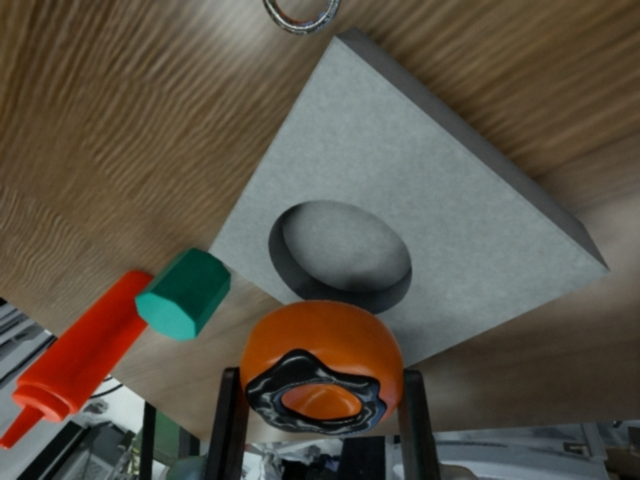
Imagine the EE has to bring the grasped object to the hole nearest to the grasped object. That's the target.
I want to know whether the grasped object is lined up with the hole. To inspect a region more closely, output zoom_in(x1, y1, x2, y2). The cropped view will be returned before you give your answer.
zoom_in(160, 140, 500, 480)
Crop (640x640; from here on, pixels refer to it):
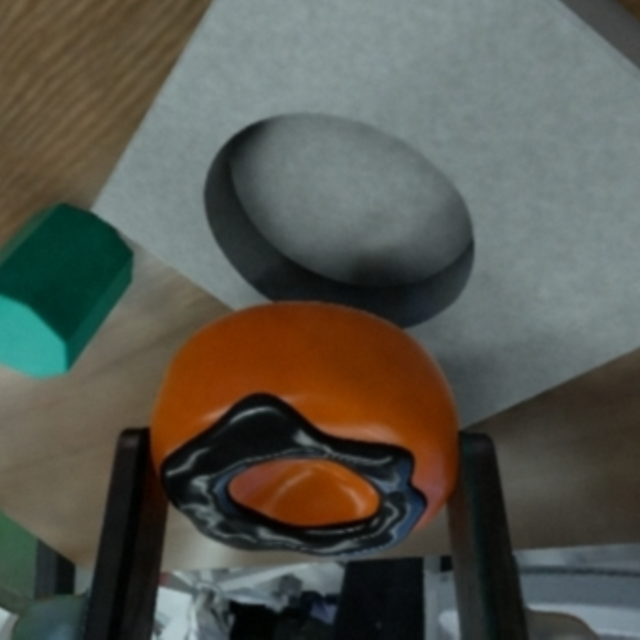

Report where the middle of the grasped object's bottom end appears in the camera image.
[307, 382]

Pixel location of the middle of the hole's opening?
[332, 235]

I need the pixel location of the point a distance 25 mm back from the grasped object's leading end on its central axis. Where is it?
[304, 498]

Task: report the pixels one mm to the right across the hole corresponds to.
4.5

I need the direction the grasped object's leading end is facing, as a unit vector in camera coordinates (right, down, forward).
[0.03, -0.61, 0.79]

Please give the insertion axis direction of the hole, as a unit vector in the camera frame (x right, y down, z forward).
[0.29, -0.58, 0.76]

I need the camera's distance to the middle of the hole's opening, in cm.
14.0 cm

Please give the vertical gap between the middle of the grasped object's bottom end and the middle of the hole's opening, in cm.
2.37 cm

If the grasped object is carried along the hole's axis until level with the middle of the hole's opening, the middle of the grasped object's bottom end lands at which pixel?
[334, 302]

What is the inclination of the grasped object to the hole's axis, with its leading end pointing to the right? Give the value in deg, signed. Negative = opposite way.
-15

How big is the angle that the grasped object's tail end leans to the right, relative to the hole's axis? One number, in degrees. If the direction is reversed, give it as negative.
15

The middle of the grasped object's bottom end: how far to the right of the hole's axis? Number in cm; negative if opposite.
0.59

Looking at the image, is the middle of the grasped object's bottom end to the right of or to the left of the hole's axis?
right

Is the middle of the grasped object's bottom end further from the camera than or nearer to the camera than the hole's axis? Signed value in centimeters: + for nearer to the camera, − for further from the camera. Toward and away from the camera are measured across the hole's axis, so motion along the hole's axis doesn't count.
-2.09

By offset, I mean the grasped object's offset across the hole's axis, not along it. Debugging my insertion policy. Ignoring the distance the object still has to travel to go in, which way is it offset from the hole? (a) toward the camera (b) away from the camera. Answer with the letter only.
b
